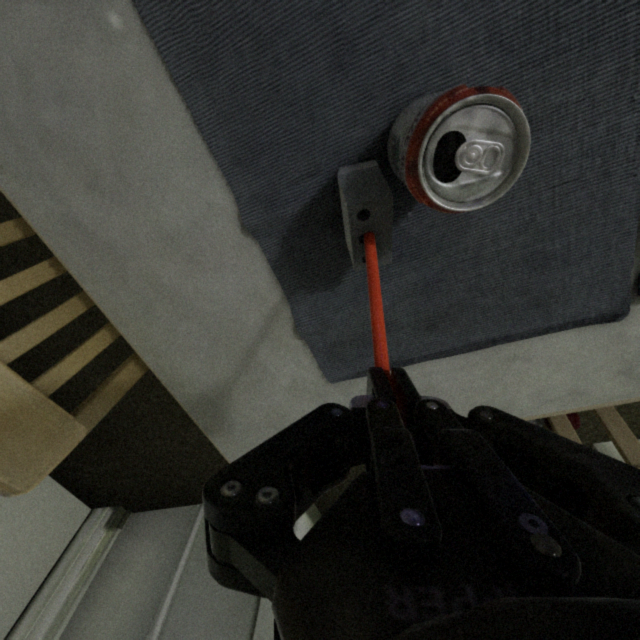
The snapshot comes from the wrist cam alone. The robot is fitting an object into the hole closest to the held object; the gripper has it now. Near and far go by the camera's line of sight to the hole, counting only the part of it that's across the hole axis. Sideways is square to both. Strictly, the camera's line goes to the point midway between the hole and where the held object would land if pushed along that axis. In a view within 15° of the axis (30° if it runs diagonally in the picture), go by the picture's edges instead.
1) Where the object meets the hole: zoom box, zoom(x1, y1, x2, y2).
zoom(320, 190, 420, 290)
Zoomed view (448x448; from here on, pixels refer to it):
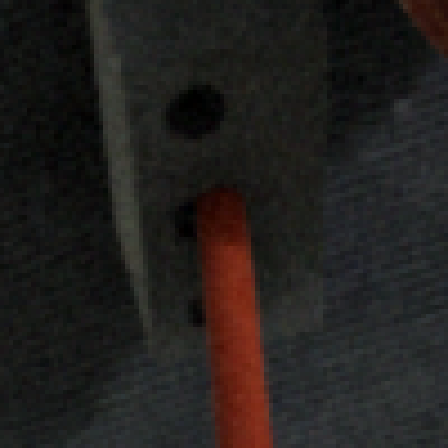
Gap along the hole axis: 0.7 mm
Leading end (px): [220, 203]
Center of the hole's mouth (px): [202, 218]
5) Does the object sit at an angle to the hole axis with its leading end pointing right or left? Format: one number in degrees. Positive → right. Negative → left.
9.3
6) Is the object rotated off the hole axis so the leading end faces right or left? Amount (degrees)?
9.3° right
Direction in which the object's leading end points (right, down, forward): [0.02, -0.82, 0.57]
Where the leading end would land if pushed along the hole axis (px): [219, 200]
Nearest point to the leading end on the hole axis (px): [203, 221]
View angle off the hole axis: 41.8°
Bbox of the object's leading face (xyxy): [196, 183, 244, 221]
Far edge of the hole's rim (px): [209, 238]
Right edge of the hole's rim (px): [230, 207]
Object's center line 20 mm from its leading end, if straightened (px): [248, 282]
